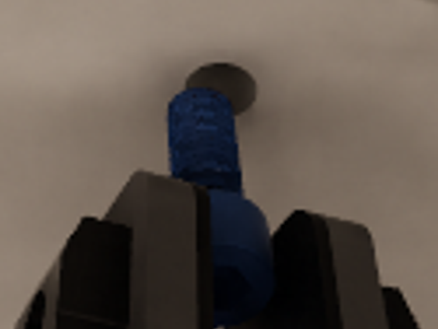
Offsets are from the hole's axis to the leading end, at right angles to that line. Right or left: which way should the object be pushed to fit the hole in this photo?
It should be pushed to the right.
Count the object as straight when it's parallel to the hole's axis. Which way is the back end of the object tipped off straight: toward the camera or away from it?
The back end is tipped toward the camera.
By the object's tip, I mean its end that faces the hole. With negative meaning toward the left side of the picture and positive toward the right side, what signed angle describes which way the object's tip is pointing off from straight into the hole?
-5°
